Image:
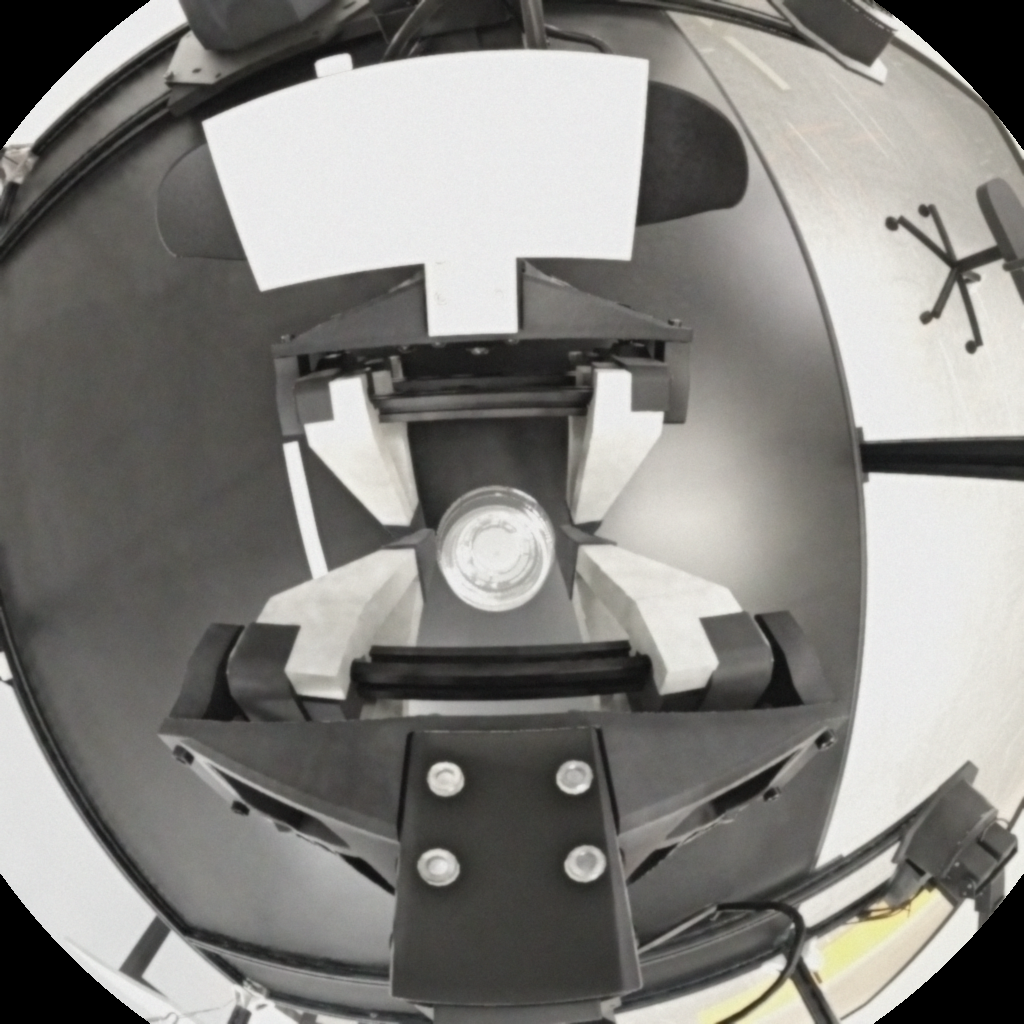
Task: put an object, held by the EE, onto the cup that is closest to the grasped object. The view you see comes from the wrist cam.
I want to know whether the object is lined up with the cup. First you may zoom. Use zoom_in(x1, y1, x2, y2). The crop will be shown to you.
zoom_in(390, 450, 620, 680)
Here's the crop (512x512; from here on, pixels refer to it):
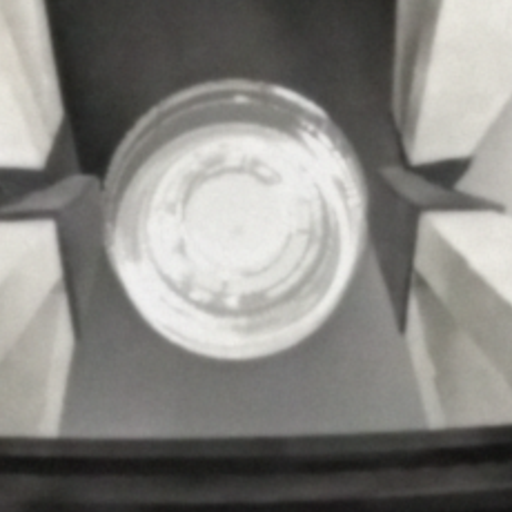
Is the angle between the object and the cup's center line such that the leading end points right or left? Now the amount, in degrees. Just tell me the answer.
left, 1 degree
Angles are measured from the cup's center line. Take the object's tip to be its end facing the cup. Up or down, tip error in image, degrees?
Up 4°
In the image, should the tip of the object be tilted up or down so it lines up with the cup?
down
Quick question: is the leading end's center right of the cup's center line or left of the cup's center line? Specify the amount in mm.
right, 0.2 mm
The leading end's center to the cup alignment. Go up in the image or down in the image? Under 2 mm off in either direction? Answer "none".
down
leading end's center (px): (235, 217)
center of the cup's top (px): (235, 245)
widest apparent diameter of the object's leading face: 267 px
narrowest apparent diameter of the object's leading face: 263 px
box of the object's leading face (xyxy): [102, 81, 368, 343]
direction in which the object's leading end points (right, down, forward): [-0.04, -0.17, 0.99]
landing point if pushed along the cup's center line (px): (235, 213)
